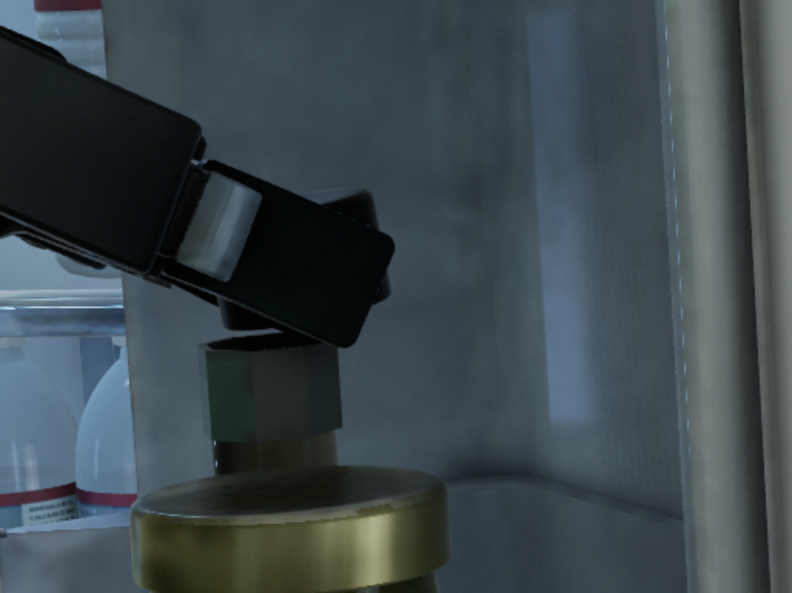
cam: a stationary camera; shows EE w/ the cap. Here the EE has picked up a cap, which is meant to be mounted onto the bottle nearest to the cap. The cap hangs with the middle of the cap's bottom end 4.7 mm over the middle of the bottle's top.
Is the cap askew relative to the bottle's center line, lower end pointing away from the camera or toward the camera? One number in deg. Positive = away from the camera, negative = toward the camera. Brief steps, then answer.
If it were straight, the cap would be seen about 84° from end-on
It's seen about 83° from end-on
Its top leans 84 - 83 = 1° toward the camera, so its lower end points away from the camera
So: +1
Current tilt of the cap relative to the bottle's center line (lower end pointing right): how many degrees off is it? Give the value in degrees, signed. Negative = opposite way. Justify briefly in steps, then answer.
Lower end at [308, 312]
10 mm back along its center line: [297, 257]
If it were straight, that would be at [304, 256]
The difference has a component of 7.1 px left
At about 5.57 px/mm, that's 7.1 / 5.57 = 1.3 mm
Its top leans asin(1.3 / 10) = 7° that way, so its lower end points right
So: +7
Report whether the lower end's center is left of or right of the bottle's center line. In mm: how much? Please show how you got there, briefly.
Lower end at [308, 312], bottle at [266, 341]
Gap along the axis ≈ 4.7 mm
Pushed straight on, it lands at [309, 337]
Its miss has a component of 43.4 px right
Scale that way ≈ 5.56 px/mm
Offset = 43.4 / 5.56 = 7.8 mm
So: Right, 7.8 mm
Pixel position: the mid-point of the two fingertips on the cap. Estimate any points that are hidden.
[350, 288]
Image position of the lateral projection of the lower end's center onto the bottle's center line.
[264, 315]
